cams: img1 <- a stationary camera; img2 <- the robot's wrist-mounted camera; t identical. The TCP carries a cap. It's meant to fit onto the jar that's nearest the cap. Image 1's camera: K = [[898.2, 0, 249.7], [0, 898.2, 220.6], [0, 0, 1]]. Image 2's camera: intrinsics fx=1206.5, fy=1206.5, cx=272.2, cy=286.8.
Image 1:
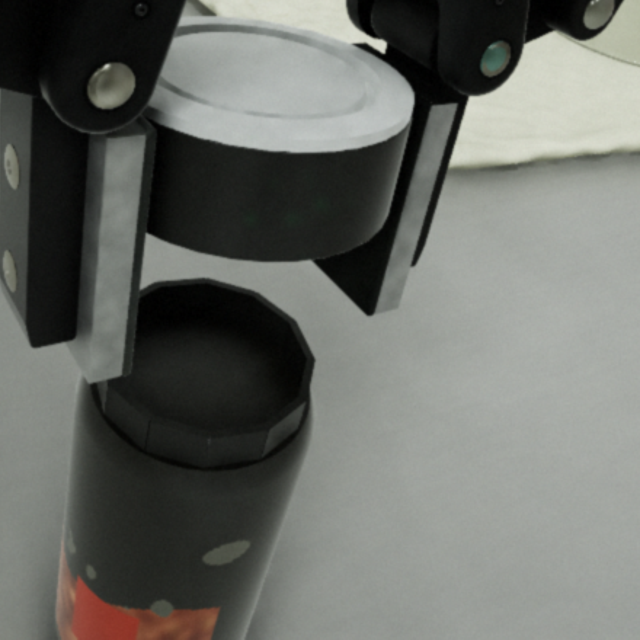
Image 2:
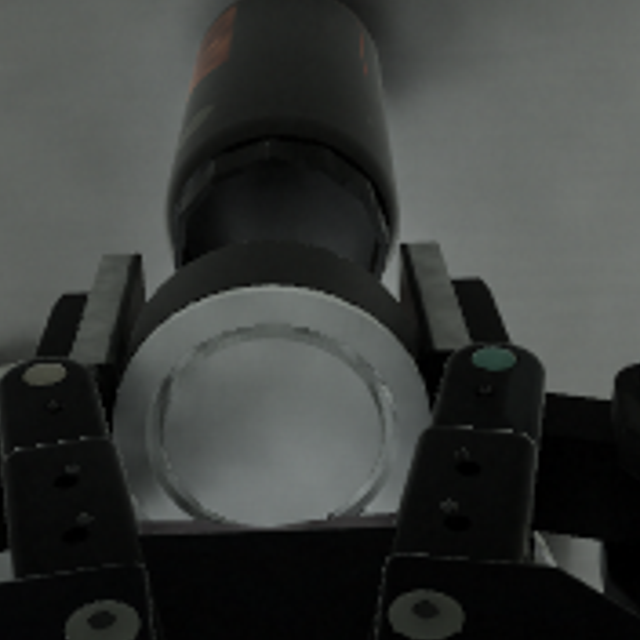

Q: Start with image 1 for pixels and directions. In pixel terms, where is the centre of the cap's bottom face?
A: (242, 181)

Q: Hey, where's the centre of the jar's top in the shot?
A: (207, 350)

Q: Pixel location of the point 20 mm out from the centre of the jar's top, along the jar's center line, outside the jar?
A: (227, 256)

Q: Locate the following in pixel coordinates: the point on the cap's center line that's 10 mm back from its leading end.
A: (252, 115)

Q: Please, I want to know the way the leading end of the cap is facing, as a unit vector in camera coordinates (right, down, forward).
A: [-0.14, 0.86, 0.50]

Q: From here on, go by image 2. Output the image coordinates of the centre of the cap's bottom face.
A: (272, 375)

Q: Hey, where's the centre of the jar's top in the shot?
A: (280, 255)

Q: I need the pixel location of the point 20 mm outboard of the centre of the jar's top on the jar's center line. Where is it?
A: (277, 320)

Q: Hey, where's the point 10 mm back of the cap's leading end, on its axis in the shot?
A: (272, 410)

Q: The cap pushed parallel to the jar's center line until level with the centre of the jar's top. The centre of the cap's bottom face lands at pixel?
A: (277, 256)

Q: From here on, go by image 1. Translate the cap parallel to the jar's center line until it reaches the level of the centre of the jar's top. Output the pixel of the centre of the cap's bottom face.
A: (206, 351)

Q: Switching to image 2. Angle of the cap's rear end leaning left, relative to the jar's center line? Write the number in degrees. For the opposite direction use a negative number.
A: -0.8

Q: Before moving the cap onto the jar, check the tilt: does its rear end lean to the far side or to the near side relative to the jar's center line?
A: Near side
